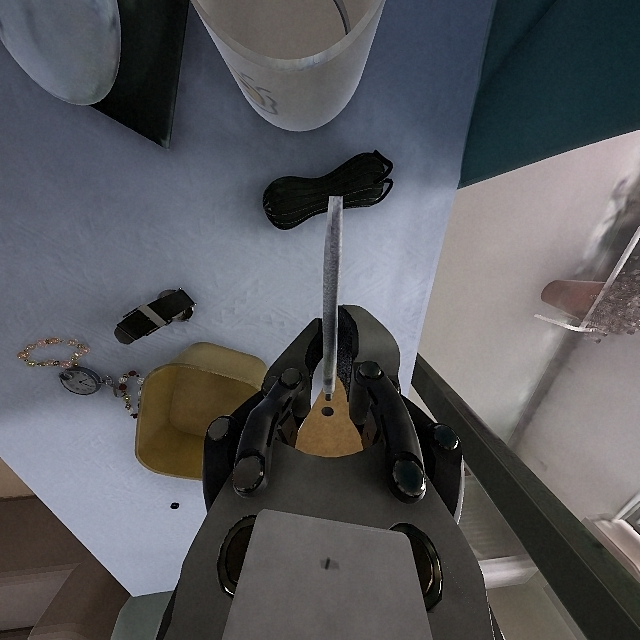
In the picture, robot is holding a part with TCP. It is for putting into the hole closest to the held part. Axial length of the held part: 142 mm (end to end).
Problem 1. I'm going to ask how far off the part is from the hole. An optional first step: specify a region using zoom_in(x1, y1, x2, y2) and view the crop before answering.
zoom_in(280, 350, 380, 450)
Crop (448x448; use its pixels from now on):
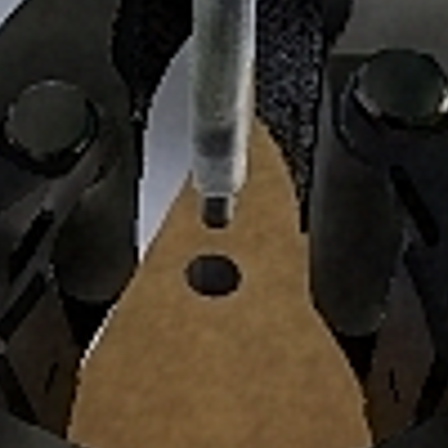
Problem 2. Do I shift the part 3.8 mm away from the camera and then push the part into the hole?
Not yet. Tilt the part's rear end 9° away from the camera, pivoting on its leading end. Then make that move, and push it straight in.
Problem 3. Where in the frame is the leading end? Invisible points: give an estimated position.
(216, 215)
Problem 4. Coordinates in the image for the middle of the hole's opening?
(213, 275)
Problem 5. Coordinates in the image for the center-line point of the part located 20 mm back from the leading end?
(219, 140)
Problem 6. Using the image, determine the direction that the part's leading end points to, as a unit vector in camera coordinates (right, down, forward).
[0.00, 0.85, 0.52]
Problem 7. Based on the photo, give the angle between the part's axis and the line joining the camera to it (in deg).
38
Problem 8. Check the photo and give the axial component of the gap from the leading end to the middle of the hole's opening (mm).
18.6
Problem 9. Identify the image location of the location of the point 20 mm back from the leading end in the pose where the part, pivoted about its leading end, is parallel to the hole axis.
(223, 126)
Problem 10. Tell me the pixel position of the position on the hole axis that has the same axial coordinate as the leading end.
(219, 200)
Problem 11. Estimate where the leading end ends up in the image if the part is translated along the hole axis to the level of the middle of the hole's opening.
(211, 290)
